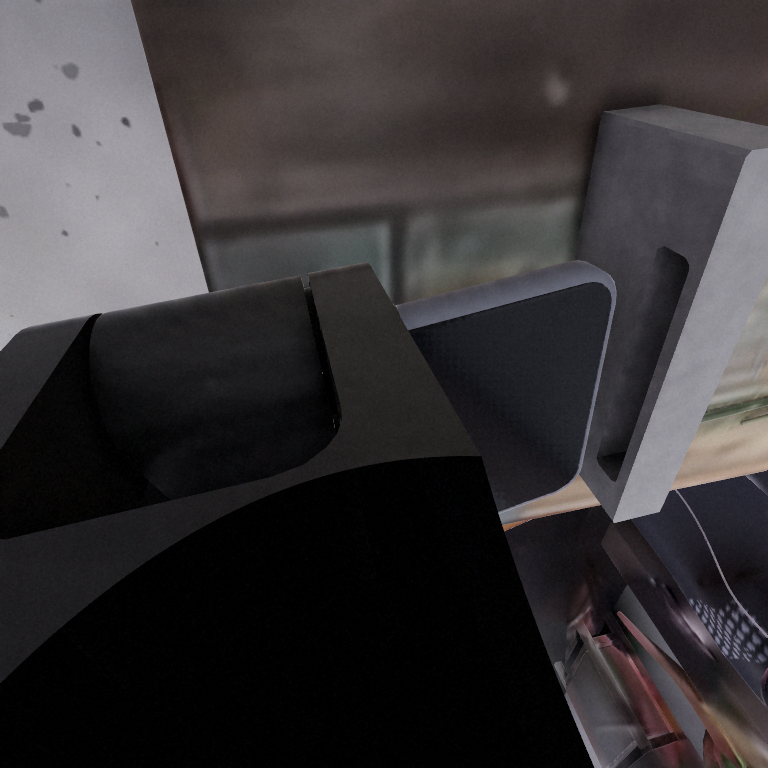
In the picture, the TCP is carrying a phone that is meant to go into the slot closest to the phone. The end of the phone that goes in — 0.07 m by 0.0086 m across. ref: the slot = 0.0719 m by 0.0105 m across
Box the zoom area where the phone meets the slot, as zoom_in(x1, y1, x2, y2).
zoom_in(318, 70, 768, 520)
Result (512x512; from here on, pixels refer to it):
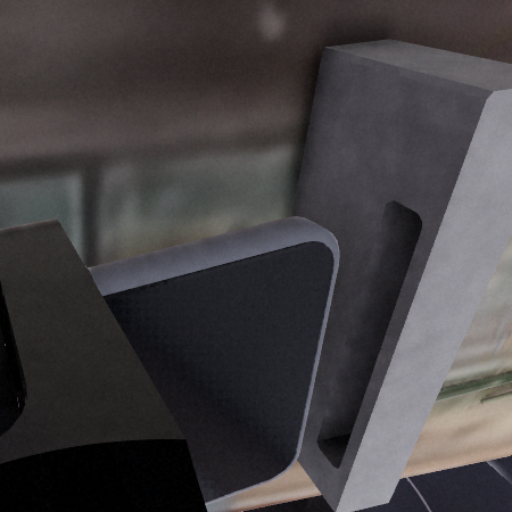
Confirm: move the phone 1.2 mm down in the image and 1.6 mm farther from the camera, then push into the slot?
No. Tilt the phone's rear end 5 degrees up in the image and 4 degrees farther from the camera, pivoting on its leading end. Then make that move, and slide it straight in.
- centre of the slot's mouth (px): (359, 354)
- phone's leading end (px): (309, 359)
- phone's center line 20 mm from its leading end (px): (230, 383)
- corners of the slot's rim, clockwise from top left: (388, 197), (425, 217), (338, 472), (315, 444)
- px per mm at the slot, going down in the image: 4.3
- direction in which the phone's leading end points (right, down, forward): [0.94, -0.27, 0.19]
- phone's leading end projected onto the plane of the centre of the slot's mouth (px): (362, 348)
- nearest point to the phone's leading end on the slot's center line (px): (306, 365)
